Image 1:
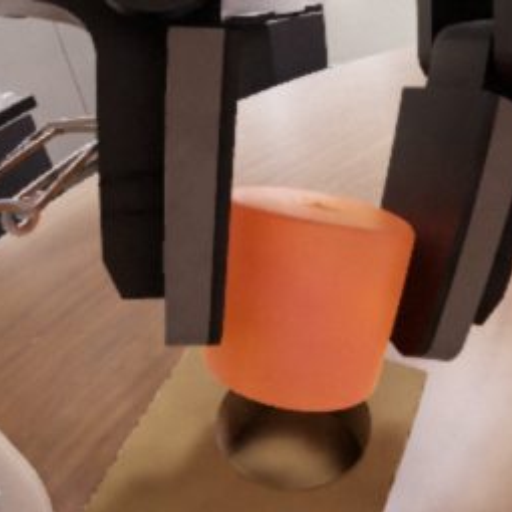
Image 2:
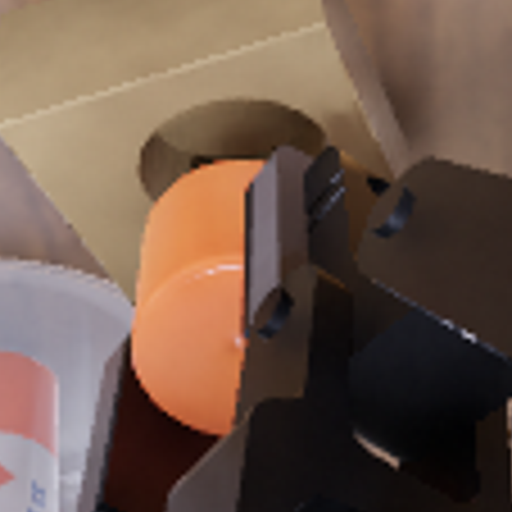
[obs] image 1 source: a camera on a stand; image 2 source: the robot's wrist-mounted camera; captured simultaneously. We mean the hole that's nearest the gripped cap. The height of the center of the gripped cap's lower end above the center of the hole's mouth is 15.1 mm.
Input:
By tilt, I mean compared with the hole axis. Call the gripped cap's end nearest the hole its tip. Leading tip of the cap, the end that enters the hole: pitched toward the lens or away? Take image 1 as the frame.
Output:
Toward the lens
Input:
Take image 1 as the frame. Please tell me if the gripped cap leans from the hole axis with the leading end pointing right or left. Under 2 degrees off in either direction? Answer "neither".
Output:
Left
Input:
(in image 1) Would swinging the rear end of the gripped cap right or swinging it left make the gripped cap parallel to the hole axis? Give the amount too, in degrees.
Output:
12 degrees left
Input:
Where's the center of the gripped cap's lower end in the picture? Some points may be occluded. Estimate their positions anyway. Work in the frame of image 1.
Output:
(290, 361)
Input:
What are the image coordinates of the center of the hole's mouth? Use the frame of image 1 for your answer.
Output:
(293, 419)
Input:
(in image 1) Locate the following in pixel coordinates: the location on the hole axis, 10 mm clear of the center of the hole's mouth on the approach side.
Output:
(291, 383)
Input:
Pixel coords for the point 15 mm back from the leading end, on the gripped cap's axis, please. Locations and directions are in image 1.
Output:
(306, 270)
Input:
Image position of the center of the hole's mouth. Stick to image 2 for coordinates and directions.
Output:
(237, 167)
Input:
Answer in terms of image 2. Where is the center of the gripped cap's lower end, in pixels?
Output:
(243, 248)
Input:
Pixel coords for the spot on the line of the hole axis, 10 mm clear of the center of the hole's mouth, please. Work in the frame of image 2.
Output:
(241, 221)
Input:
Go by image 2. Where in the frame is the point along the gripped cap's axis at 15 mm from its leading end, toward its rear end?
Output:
(242, 309)
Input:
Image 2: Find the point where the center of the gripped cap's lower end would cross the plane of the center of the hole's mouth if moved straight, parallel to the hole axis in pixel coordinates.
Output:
(236, 165)
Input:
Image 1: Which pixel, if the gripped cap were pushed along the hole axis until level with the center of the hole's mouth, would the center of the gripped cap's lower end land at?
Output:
(294, 417)
